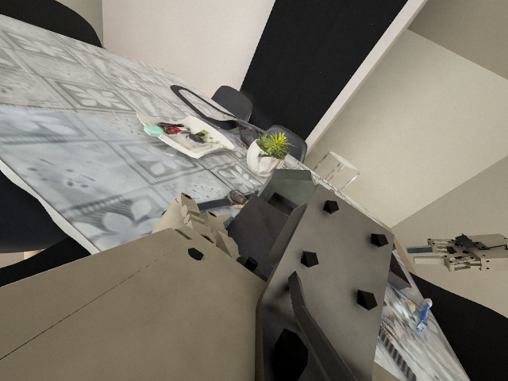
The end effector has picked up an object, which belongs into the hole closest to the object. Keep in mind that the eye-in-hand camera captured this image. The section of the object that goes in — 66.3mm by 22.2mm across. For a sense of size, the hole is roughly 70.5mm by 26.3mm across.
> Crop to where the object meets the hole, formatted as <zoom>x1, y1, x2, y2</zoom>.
<zoom>180, 130, 370, 320</zoom>
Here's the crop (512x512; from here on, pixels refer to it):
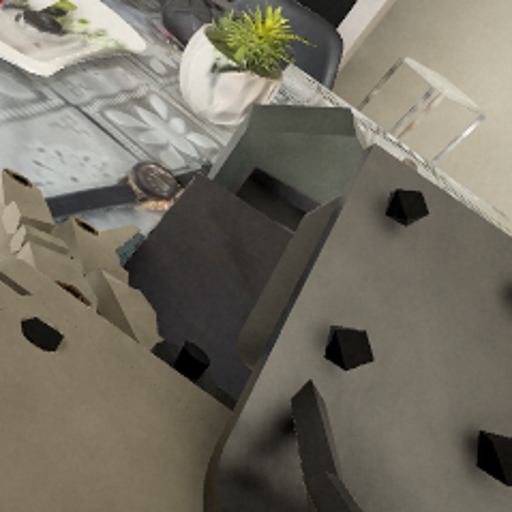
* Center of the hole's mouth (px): [293, 210]
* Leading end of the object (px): [237, 218]
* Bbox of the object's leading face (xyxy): [180, 170, 298, 265]
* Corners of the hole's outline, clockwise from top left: [255, 166], [355, 224], [328, 251], [233, 196]
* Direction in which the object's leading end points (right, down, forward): [0.26, -0.28, 0.92]
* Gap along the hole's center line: 27.4 mm
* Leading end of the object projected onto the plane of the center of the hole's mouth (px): [243, 192]
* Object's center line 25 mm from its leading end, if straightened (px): [231, 247]

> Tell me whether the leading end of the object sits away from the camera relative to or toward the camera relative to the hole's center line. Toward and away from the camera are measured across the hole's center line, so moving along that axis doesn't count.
Toward

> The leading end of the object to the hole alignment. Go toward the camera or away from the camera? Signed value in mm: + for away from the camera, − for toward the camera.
8.3

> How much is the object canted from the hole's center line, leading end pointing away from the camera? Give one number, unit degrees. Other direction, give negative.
12

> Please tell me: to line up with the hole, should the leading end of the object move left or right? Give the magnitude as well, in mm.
Right, 31.2 mm

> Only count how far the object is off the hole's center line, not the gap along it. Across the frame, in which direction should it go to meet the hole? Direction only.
right

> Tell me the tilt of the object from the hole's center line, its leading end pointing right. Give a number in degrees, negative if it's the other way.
3
